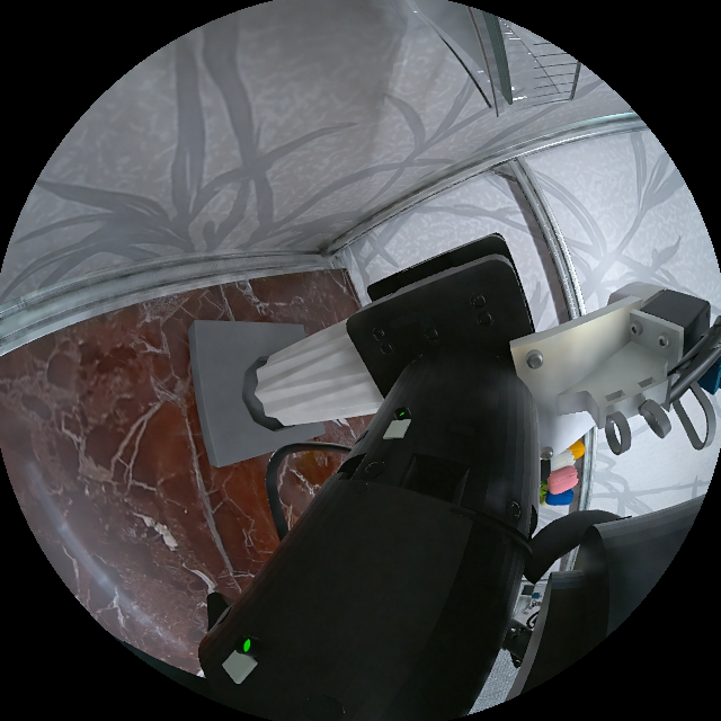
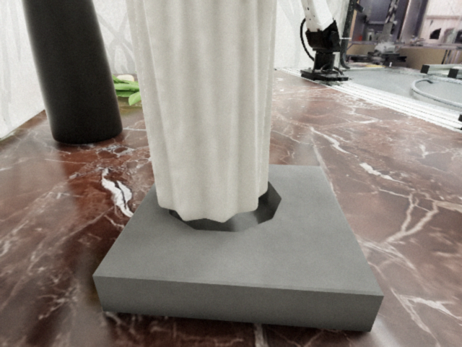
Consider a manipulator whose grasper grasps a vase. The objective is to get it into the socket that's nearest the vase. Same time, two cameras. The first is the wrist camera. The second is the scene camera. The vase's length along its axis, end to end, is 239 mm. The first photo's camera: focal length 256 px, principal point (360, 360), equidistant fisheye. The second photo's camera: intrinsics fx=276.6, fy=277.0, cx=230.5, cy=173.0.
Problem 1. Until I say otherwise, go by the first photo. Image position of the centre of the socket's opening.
(276, 392)

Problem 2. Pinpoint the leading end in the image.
(284, 389)

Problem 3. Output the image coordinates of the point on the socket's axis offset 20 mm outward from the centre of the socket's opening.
(286, 389)

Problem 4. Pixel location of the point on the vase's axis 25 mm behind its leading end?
(297, 385)

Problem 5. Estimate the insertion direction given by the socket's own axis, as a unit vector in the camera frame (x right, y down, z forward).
[-0.76, 0.24, 0.60]

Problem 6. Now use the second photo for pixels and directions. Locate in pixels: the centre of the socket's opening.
(223, 195)

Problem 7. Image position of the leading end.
(212, 191)

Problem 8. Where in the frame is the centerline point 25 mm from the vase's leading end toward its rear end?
(210, 161)

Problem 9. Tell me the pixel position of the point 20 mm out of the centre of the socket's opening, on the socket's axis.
(223, 172)

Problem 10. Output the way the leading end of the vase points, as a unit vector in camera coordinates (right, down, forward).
[0.01, 0.88, 0.47]

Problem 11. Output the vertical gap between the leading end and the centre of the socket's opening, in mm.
5

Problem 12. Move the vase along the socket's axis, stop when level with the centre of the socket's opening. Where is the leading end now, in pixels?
(212, 196)

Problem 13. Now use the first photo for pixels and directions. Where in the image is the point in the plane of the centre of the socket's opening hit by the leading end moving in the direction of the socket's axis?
(282, 390)

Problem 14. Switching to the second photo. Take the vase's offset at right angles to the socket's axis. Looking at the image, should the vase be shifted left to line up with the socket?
No

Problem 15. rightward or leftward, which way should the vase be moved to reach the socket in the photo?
rightward

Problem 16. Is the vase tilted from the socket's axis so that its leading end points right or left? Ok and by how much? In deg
1.1° right

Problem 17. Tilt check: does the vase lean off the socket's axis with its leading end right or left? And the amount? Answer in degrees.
1.1° right
